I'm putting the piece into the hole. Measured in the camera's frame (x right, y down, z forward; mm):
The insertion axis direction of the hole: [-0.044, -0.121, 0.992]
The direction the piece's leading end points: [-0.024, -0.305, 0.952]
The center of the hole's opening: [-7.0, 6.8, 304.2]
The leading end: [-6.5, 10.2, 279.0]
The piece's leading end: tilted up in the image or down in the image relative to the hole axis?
Up
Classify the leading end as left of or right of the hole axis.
Left
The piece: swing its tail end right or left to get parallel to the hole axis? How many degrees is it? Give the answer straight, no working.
Right, 1 degree
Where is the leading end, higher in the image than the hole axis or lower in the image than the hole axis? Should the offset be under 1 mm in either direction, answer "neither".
neither
